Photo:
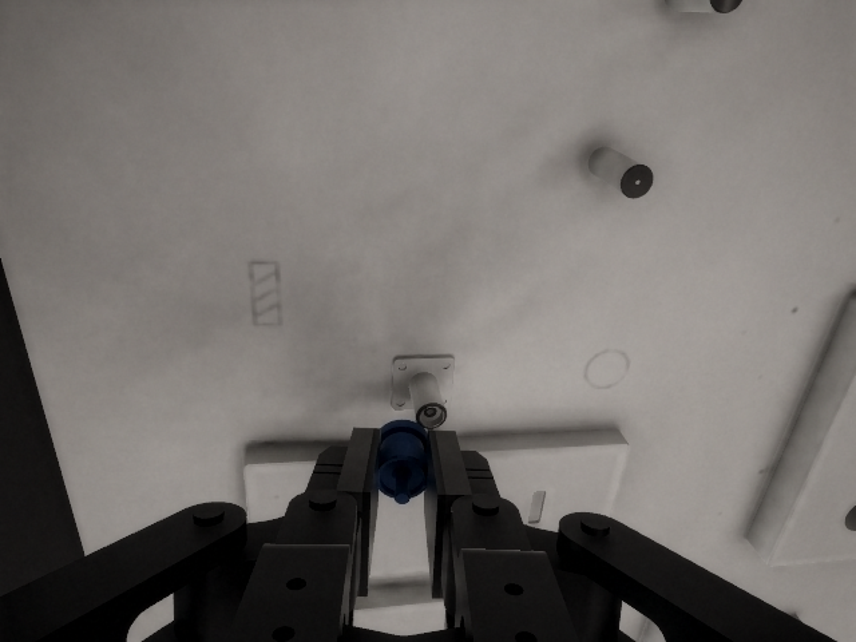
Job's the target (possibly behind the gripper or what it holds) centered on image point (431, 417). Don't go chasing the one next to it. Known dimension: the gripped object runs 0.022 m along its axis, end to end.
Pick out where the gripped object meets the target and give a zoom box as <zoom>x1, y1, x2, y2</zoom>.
<zoom>320, 390, 470, 540</zoom>
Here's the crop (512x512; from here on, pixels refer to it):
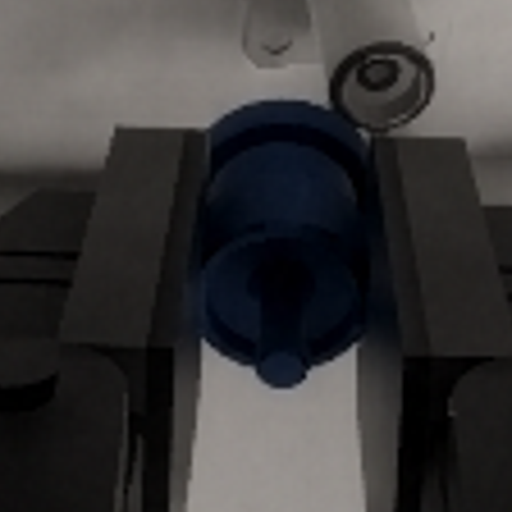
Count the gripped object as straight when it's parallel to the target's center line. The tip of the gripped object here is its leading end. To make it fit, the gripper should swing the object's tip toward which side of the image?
Left
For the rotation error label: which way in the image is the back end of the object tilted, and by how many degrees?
Left, 7°
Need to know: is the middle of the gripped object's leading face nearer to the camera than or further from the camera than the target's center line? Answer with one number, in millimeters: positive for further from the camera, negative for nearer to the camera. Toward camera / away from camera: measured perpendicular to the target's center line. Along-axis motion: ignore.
4
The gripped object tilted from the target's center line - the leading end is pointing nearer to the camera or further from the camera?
Further
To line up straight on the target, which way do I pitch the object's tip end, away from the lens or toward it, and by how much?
Toward the lens, 5°
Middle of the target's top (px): (383, 90)
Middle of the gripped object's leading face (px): (282, 173)
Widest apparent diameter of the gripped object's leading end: 187 px
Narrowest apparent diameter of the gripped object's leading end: 155 px
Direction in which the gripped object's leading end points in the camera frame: [-0.02, -0.41, 0.91]
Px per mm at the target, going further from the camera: 10.3
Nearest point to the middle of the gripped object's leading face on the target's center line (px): (387, 105)
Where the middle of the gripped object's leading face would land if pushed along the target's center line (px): (279, 158)
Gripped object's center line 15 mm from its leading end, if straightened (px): (307, 309)
